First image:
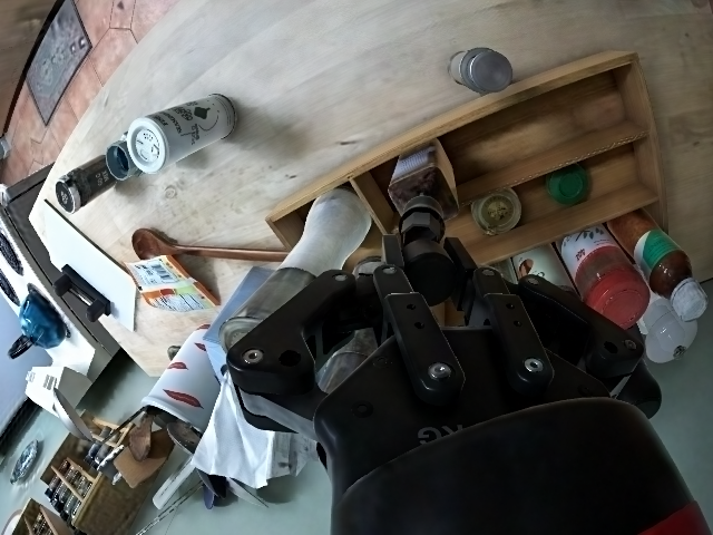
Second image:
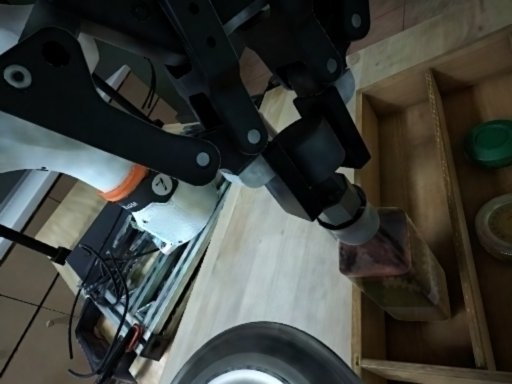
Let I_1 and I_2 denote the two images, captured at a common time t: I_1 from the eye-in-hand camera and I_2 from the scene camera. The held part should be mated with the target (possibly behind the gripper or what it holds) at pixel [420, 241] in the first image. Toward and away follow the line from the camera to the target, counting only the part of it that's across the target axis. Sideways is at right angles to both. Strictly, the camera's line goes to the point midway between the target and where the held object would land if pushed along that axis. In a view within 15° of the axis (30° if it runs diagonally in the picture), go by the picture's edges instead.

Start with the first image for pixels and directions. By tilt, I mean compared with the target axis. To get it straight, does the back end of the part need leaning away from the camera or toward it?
Away from the camera
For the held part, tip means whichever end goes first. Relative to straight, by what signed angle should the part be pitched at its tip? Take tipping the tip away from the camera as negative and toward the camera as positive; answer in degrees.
+11°
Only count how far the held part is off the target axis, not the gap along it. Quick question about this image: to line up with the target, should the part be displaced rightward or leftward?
It should be displaced leftward.
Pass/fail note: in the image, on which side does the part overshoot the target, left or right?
Right
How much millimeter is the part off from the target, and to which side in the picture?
2.2 mm to the right
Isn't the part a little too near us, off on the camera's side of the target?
No
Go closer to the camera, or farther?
Closer.
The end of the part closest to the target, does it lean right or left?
It leans left.
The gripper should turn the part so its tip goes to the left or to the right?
So the tip goes to the right.
